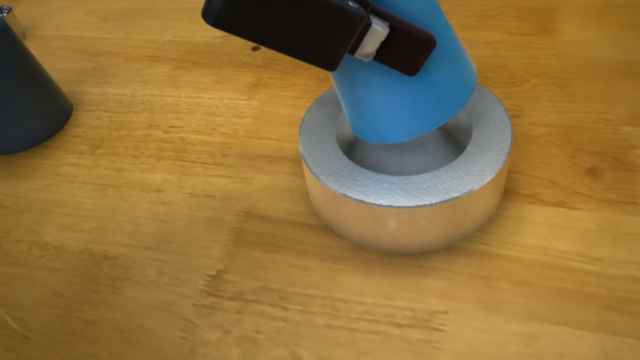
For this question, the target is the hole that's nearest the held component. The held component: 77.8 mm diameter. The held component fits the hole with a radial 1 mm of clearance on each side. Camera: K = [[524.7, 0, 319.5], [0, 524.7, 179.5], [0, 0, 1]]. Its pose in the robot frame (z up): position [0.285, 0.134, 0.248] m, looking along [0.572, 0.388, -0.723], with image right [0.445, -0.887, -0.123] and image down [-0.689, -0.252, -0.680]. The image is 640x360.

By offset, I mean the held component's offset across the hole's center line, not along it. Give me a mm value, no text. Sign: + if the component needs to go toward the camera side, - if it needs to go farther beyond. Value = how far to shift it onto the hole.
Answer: 9.2

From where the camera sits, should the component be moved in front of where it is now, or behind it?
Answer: in front

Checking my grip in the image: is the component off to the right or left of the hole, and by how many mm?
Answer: Right, 4.6 mm

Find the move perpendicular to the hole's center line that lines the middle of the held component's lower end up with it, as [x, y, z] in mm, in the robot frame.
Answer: [-10.3, 1.1, 0.0]

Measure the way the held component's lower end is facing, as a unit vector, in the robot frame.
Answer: [0.10, -0.34, -0.93]

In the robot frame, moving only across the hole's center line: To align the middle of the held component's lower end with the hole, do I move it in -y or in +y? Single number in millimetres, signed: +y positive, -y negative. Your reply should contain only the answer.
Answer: +1.1

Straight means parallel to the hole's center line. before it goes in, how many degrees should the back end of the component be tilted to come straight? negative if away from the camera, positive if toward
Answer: +1.8°

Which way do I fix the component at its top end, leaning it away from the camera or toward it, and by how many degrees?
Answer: Toward the camera, 1.8°

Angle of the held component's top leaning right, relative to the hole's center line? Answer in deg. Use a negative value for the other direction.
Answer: -20.9

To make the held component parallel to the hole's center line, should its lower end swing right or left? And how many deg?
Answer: Left, 20.9 degrees
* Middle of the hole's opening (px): (402, 126)
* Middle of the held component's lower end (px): (410, 95)
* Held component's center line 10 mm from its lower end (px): (403, 82)
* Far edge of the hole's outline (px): (402, 85)
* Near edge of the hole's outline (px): (402, 176)
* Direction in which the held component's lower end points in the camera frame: [0.46, 0.65, 0.60]
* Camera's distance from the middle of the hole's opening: 31.4 cm
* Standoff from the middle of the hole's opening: 15.3 mm
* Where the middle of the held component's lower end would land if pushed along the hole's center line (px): (410, 116)
